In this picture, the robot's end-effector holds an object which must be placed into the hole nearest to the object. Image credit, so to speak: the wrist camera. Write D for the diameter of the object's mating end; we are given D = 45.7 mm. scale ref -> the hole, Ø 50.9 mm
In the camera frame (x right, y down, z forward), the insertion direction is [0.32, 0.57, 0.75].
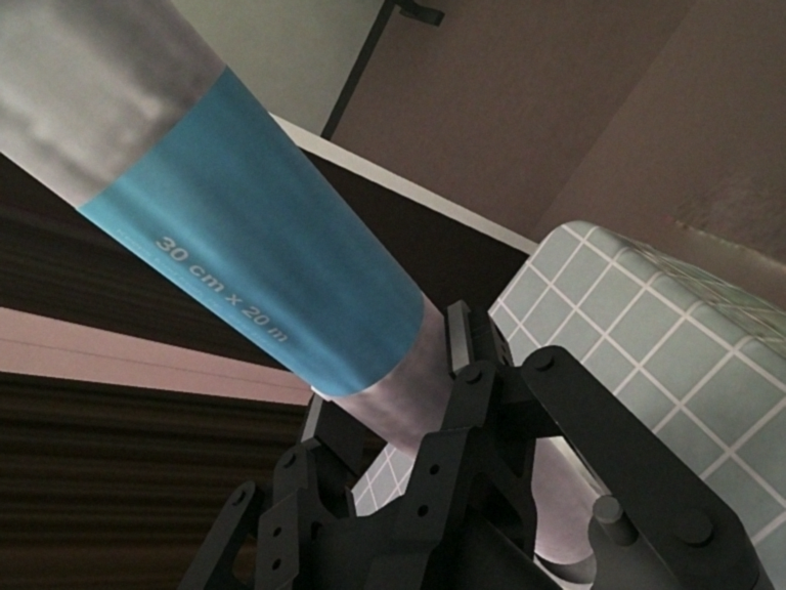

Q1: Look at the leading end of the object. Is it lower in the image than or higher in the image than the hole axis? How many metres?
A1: higher, 0.0038 m
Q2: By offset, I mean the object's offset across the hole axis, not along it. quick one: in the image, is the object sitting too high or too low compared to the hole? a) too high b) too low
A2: a
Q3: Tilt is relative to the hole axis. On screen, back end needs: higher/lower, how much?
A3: Lower, 7°
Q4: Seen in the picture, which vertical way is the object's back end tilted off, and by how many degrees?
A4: Up, 7°
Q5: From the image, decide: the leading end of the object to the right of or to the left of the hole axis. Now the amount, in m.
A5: left, 0.0045 m
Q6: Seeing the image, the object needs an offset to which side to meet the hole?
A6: The right
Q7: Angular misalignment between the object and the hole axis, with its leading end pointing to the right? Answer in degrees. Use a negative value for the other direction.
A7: 15
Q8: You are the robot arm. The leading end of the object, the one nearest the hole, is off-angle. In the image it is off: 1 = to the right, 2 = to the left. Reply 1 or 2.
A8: 1
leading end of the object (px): (562, 518)
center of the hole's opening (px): (573, 531)
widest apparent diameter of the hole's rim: 106 px
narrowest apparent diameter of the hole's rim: 90 px
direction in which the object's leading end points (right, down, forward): [0.56, 0.60, 0.58]
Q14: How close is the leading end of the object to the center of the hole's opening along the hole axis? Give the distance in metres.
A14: Hard to tell from nearly end-on: probably 0.0000 to 0.0290 m. A side view would help.
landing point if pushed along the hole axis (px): (563, 524)
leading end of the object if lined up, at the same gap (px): (572, 525)
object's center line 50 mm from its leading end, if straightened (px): (556, 494)
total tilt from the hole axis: 17°
